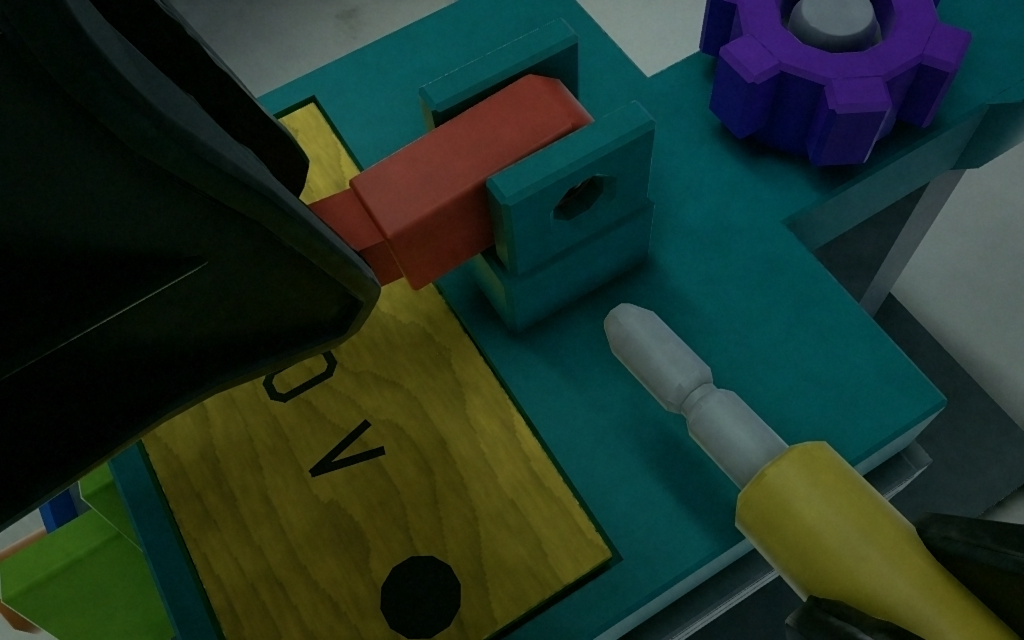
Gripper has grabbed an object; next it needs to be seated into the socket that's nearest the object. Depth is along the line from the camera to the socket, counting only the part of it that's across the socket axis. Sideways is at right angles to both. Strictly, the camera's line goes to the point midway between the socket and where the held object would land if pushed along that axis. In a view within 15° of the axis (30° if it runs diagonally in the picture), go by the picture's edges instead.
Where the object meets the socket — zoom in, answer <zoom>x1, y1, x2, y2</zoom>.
<zoom>400, 120, 780, 500</zoom>
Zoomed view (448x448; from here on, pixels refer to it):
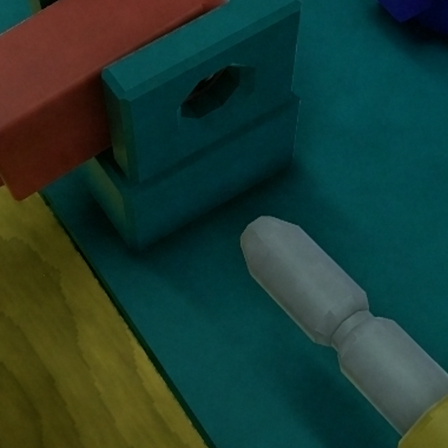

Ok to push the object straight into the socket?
No. Swing the object's tail end 7° left and 5° farther from the camera, pivoting on its leading end. Move the object 6.4 mm right. Then guide it straight in.

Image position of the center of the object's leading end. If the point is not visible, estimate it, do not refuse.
(254, 229)

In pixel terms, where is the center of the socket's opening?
(216, 98)

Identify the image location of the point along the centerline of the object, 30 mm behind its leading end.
(418, 398)

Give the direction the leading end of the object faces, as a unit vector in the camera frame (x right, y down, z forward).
[-0.56, -0.64, 0.52]

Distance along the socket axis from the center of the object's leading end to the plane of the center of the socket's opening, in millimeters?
18.9 mm
